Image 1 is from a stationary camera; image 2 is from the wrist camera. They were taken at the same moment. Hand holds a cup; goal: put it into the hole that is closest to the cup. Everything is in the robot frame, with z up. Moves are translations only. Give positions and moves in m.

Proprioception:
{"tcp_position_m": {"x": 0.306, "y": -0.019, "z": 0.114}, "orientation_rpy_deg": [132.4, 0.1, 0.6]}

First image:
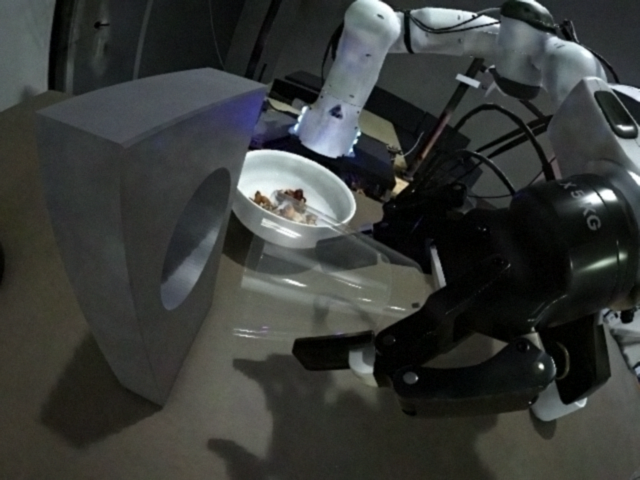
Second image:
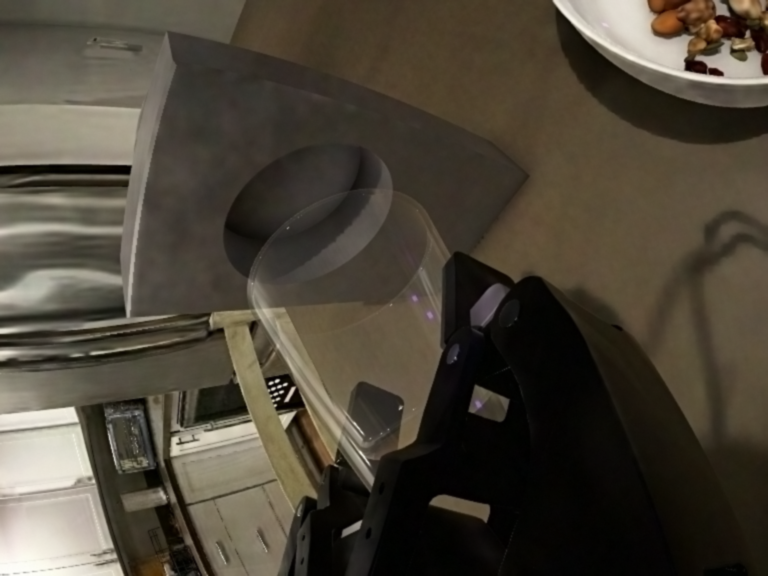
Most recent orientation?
[132.4, 0.1, 0.6]
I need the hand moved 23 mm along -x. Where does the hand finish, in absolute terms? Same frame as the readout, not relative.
{"x": 0.283, "y": -0.019, "z": 0.114}
